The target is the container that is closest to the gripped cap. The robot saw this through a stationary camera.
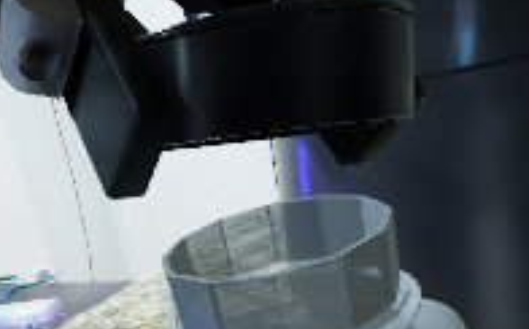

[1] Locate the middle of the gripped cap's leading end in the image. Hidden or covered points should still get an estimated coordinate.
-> (260, 137)
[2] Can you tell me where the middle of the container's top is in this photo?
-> (269, 234)
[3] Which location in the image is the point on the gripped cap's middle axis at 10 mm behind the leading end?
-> (257, 85)
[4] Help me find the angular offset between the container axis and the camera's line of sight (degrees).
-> 72
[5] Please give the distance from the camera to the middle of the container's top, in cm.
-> 14.3 cm
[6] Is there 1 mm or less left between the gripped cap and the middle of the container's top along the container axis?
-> No
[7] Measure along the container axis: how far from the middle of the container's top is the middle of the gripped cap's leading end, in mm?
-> 21.1 mm
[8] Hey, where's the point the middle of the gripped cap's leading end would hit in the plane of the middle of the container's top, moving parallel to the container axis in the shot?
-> (279, 235)
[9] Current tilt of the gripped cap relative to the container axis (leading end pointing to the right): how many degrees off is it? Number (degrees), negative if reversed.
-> -9
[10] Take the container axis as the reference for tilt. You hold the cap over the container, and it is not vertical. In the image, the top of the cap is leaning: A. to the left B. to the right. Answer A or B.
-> B
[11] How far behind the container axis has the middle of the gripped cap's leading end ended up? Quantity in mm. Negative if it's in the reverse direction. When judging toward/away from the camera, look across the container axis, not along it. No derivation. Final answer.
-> -2.4
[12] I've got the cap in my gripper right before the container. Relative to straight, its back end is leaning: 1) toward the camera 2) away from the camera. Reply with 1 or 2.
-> 2
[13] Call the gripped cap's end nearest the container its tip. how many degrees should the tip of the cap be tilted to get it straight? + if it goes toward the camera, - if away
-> -11°
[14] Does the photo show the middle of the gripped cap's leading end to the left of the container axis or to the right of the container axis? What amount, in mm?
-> 2.0 mm right
